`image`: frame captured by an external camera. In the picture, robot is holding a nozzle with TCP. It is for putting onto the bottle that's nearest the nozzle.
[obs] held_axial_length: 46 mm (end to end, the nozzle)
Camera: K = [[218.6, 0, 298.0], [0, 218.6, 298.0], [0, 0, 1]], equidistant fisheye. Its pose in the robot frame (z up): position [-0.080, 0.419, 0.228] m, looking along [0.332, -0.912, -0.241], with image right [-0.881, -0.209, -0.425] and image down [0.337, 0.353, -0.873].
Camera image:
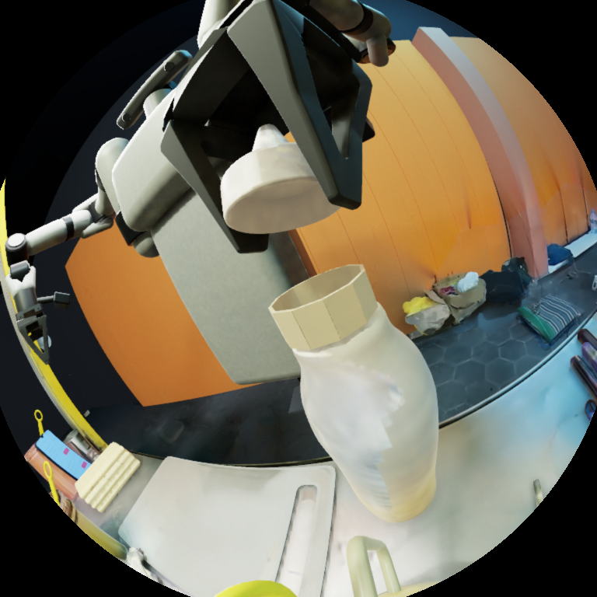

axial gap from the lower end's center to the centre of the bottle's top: 28.2 mm
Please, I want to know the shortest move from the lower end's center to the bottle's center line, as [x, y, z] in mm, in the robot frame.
[1.5, -0.5, 0.0]
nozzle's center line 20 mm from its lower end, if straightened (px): (262,167)
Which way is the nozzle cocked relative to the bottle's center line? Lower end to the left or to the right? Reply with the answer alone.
left
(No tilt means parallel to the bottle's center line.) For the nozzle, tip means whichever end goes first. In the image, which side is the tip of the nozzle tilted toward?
Left
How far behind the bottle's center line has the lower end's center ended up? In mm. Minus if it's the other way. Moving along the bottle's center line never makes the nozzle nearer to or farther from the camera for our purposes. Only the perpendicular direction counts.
-0.9
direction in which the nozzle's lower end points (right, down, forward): [0.16, 0.99, -0.02]
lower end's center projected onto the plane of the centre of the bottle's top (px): (319,284)
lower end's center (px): (285,214)
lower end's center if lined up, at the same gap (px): (282,216)
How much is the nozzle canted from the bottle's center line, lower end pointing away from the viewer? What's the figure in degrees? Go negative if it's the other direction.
-17
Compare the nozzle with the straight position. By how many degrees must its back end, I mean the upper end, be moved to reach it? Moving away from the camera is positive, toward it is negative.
-17°
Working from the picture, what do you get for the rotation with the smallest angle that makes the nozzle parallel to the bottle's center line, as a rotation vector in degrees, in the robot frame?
[-20, 11, 0]
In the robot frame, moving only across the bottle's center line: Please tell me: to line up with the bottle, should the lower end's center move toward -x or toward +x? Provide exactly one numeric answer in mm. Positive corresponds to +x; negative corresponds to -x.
+1.5
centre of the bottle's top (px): (315,285)
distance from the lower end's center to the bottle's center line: 1.6 mm
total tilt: 22°
